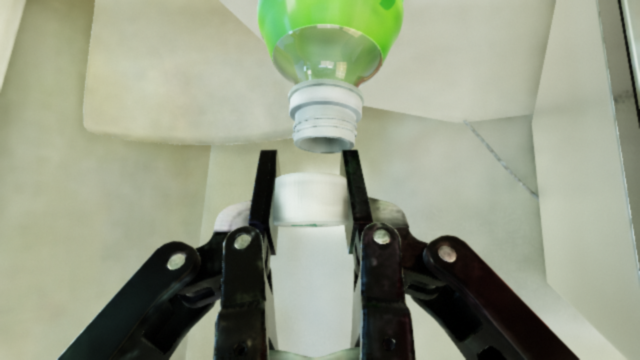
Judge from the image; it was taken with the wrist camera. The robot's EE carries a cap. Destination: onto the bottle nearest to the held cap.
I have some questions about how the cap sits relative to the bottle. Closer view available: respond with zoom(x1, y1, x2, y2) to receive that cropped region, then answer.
zoom(240, 60, 390, 210)
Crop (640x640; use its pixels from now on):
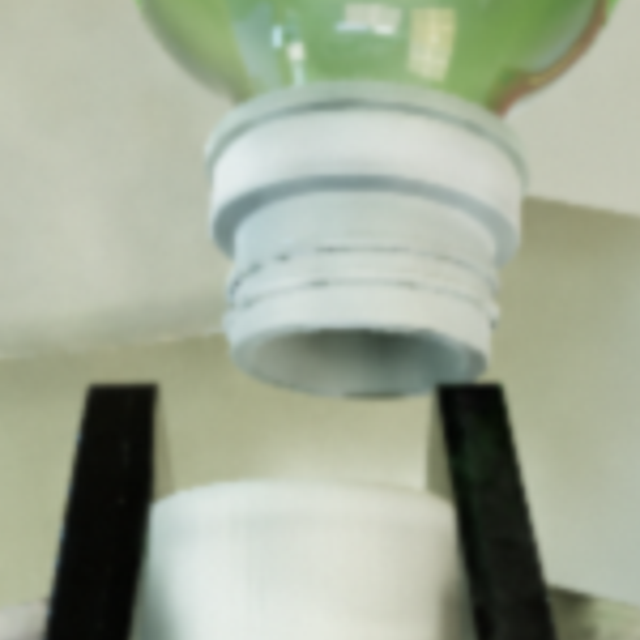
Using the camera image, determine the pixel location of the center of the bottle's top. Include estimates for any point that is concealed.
(359,365)
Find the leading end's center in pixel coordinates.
(301,515)
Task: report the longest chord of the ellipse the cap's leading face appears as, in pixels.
324
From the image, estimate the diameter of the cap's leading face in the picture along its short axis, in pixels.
76
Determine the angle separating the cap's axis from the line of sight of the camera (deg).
77
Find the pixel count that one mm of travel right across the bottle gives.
10.2
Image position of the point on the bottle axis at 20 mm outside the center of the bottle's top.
(350,567)
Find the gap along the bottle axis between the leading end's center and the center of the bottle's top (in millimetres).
16
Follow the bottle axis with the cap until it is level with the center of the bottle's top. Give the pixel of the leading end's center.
(309,350)
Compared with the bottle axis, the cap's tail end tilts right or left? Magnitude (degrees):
4° right
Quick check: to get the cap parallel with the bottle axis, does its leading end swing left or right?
Right
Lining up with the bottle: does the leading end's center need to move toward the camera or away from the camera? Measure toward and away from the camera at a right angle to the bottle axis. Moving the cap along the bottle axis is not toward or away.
Away
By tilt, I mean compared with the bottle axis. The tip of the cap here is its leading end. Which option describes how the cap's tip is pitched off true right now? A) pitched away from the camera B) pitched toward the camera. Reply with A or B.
A
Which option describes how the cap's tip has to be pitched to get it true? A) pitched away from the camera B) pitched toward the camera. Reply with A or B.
B
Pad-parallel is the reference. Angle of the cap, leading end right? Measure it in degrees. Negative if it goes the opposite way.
0
